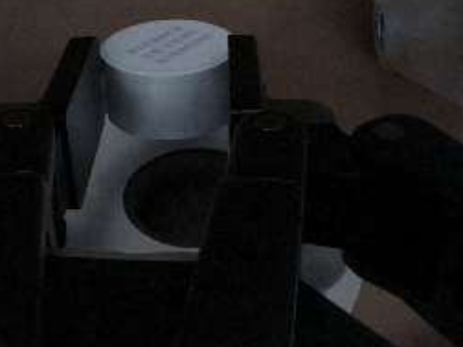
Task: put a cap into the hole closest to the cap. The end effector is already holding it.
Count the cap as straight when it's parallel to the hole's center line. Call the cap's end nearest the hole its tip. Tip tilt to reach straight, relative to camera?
9.4° away from the camera.
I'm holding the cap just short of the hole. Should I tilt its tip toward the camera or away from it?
Away from the camera.
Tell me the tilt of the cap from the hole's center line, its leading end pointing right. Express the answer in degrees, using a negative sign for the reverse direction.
0.2
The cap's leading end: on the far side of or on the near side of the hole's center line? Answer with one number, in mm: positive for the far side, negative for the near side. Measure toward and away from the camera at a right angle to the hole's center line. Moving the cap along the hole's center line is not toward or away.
-0.6
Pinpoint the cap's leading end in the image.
x=172, y=106
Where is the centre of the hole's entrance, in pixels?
x=196, y=194
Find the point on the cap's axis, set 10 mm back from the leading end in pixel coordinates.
x=170, y=66
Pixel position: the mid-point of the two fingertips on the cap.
x=171, y=77
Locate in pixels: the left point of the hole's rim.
x=130, y=197
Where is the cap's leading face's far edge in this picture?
x=171, y=77
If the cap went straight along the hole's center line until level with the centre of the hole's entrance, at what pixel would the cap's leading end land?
x=179, y=197
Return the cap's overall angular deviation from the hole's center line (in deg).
9.4
